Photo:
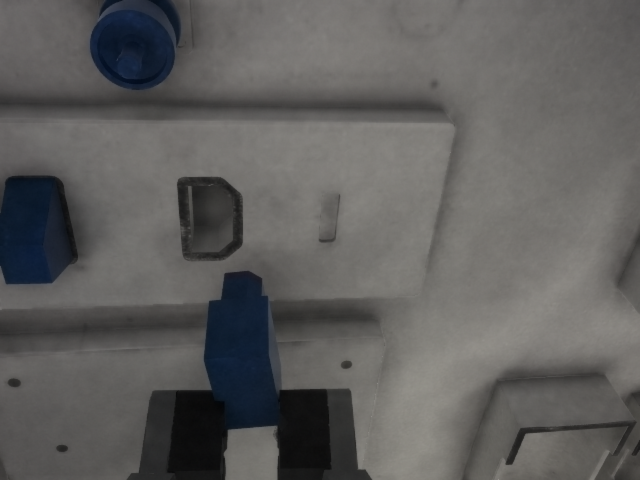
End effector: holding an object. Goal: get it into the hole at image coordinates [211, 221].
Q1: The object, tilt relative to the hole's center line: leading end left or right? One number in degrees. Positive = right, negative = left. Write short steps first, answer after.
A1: Leading end at (248, 300)
20 mm back along its center line: (243, 366)
If it were straight, that would be at (252, 365)
The difference has a component of 8.5 px left
At about 4.96 px/mm, that's 8.5 / 4.96 = 1.7 mm
Its rear end leans asin(1.7 / 20) = 5° that way, so its leading end points right
Answer: 5
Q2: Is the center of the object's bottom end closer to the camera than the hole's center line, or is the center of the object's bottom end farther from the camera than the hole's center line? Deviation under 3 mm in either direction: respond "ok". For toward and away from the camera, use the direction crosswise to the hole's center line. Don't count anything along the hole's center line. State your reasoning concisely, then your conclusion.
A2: Leading end at (248, 300), hole at (211, 221)
Gap along the axis ≈ 13.2 mm
Pushed straight in, it lands at (246, 265)
Its miss has a component of 45.1 px farther from the camera
Scale that way ≈ 3.38 px/mm
Offset = 45.1 / 3.38 = 13.3 mm
Answer: Farther
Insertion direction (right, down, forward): [-0.13, -0.58, 0.80]
